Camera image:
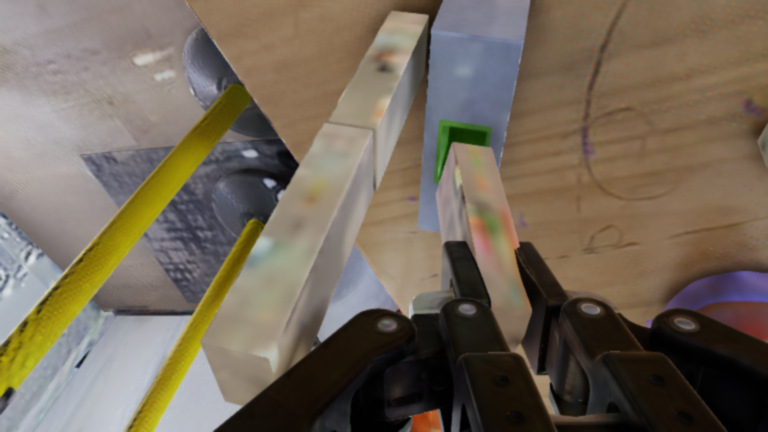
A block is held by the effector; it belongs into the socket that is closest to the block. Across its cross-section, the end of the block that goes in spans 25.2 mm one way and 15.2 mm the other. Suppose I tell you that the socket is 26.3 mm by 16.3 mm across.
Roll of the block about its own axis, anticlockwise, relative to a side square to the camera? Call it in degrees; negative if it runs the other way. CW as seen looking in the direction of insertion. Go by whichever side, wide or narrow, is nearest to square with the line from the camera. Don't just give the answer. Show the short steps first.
Across its leading end, its midline runs from x=443, y=168 to x=482, y=174
Square to the camera, that would run from x=442, y=175 to x=483, y=167
So it's rolled about 24° clockwise
Answer: -24
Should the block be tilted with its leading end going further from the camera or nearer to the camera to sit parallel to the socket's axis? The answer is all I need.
Nearer
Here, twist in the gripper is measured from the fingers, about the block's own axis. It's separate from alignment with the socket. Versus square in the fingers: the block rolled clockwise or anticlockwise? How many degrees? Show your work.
Across its leading end, its midline runs from x=443, y=168 to x=482, y=174
Square in the fingers, that would run from x=442, y=171 to x=483, y=171
So it's rolled about 9° clockwise
Answer: Clockwise, 9°
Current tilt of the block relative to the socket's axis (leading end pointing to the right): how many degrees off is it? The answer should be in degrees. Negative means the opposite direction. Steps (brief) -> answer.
Leading end at x=462, y=171
50 mm back along its center line: x=481, y=270
If it were straight, that would be at x=439, y=273
The difference has a component of 40.1 px to the right
At about 3.3 px/mm, that's 40.1 / 3.3 = 12.2 mm
Its back end leans asin(12.2 / 50) = 14° that way, so its leading end points to the left
Answer: -14
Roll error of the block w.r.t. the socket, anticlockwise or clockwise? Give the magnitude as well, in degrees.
Clockwise, 10°
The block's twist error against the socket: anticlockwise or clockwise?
The twist error is clockwise.
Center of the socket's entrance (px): x=461, y=156
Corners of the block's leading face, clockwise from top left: x=452, y=140, x=492, y=146, x=472, y=199, x=435, y=194
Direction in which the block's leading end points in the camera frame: [0.00, -0.66, 0.75]
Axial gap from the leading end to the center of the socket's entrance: 7.1 mm
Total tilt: 15°
